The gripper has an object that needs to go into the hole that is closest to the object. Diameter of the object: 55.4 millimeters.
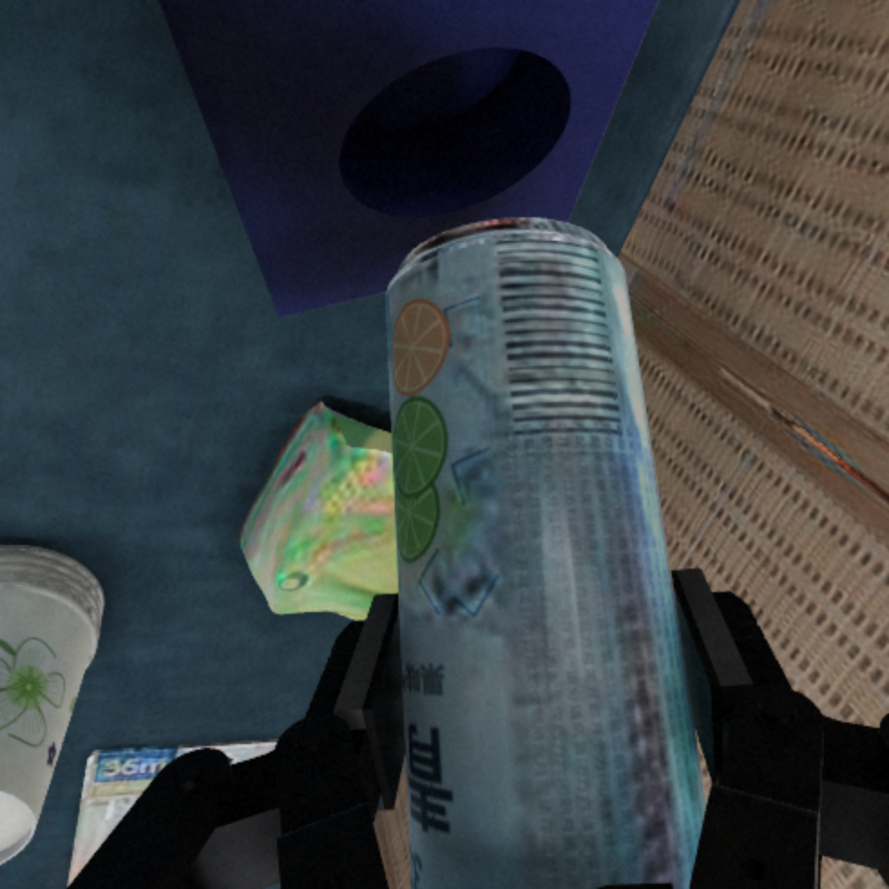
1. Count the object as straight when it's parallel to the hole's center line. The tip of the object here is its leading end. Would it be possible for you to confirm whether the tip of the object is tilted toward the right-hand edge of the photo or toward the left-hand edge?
It is tilted toward the right-hand edge.
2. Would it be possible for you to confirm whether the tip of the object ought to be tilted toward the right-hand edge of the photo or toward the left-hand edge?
It ought to be tilted toward the left-hand edge.
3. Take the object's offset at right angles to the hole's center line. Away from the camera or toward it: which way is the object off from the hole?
away
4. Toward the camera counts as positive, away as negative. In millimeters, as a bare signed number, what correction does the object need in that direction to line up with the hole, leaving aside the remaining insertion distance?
4.2
